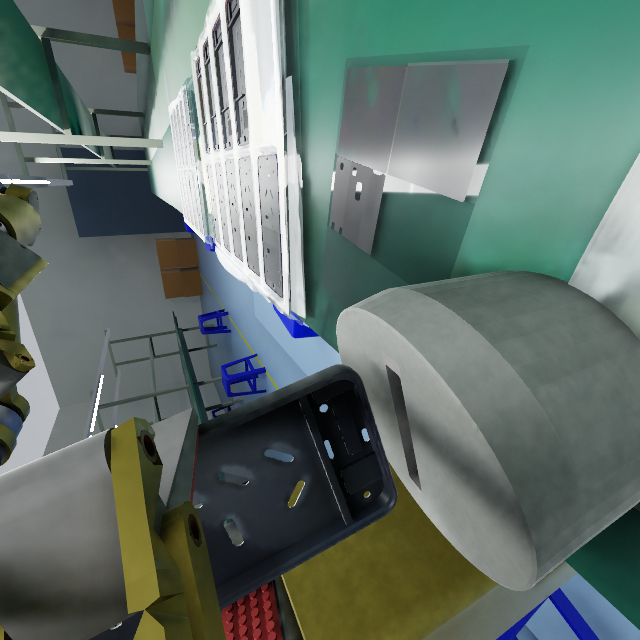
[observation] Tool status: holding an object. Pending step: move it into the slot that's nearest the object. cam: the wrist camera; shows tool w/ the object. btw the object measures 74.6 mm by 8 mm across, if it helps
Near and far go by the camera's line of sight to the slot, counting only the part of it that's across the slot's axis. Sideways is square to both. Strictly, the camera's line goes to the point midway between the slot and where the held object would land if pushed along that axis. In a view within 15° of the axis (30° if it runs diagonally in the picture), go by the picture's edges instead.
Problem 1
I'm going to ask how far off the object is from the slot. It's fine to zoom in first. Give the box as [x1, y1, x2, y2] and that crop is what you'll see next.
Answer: [120, 270, 450, 600]
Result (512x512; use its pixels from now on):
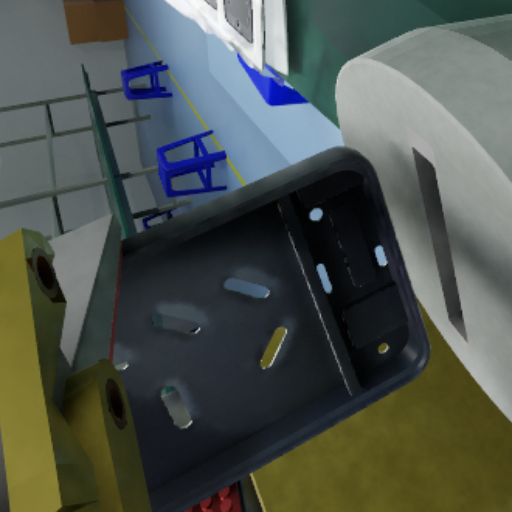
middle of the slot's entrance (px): (442, 255)
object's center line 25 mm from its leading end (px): (319, 297)
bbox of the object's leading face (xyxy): [361, 147, 435, 356]
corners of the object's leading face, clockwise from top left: (361, 147), (373, 157), (435, 356), (422, 339)
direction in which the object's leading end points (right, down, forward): [0.90, -0.37, 0.22]
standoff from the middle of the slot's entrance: 10.8 mm
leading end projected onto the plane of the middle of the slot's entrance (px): (431, 237)
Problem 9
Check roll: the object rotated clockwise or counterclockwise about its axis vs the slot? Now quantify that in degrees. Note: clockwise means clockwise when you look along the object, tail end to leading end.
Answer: 15 degrees counterclockwise
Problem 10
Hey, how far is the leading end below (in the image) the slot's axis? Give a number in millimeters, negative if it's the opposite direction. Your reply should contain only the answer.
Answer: -5.7
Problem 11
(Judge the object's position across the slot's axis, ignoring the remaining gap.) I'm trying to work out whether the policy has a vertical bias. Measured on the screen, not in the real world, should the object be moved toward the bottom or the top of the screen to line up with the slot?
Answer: Bottom
